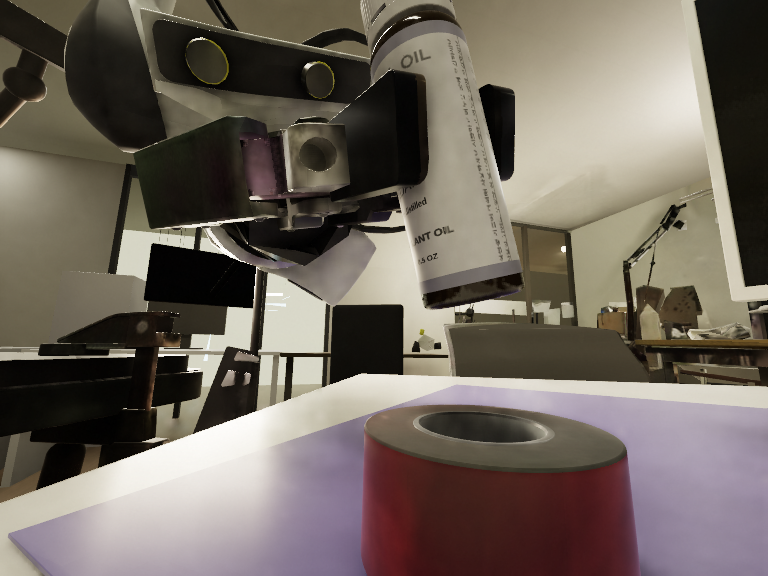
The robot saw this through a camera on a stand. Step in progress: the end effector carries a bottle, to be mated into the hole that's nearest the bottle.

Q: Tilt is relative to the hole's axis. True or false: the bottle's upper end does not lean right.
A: true
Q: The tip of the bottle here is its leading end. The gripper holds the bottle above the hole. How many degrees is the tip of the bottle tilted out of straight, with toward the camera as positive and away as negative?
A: -10°
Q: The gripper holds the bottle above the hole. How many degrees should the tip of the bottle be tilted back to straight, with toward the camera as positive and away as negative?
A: +10°
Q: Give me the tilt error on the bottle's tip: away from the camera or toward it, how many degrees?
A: Away from the camera, 10°
